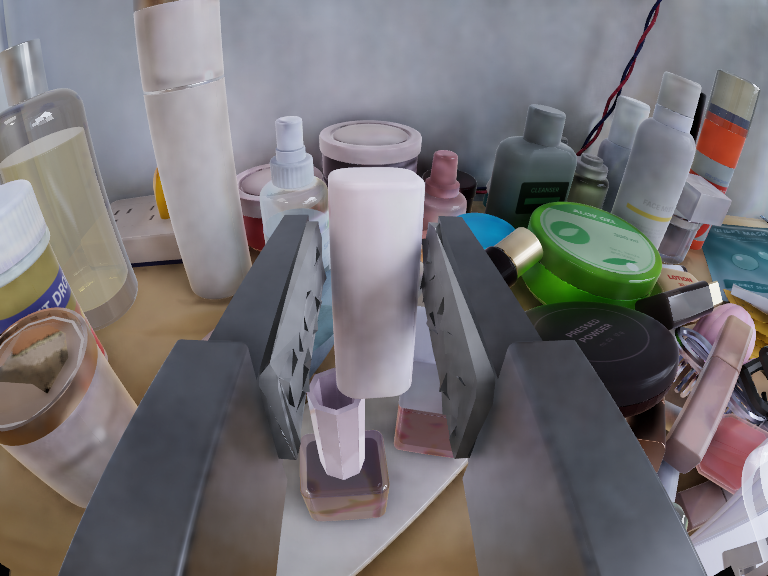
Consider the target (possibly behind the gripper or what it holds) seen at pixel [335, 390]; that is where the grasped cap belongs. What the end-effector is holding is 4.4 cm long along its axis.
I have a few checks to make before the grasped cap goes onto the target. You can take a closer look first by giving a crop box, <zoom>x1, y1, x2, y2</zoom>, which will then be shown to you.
<zoom>190, 150, 570, 530</zoom>
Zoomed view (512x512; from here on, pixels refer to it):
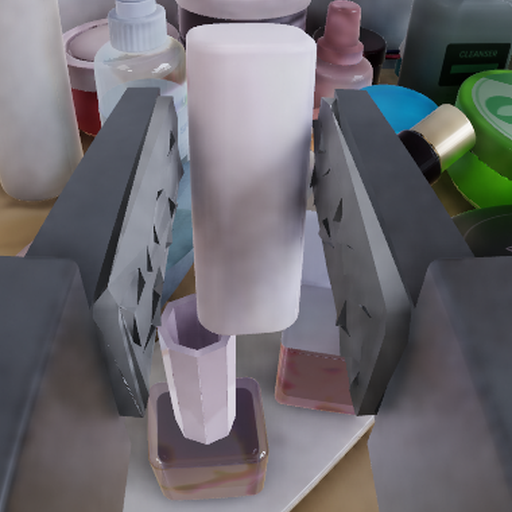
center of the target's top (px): [196, 323]
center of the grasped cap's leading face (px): [246, 302]
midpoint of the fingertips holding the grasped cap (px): [246, 142]
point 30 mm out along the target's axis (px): [185, 197]
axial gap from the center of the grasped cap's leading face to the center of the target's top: 9.1 mm
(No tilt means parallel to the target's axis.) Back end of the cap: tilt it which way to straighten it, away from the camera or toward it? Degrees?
Toward the camera, 12°
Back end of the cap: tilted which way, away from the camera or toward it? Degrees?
Away from the camera, 12°
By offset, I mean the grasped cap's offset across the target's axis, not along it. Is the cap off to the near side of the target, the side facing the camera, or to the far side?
near
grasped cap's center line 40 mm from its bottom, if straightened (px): [252, 83]
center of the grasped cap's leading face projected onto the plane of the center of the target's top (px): [245, 333]
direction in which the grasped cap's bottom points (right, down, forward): [-0.02, 0.89, 0.45]
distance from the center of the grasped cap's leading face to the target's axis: 9.0 mm
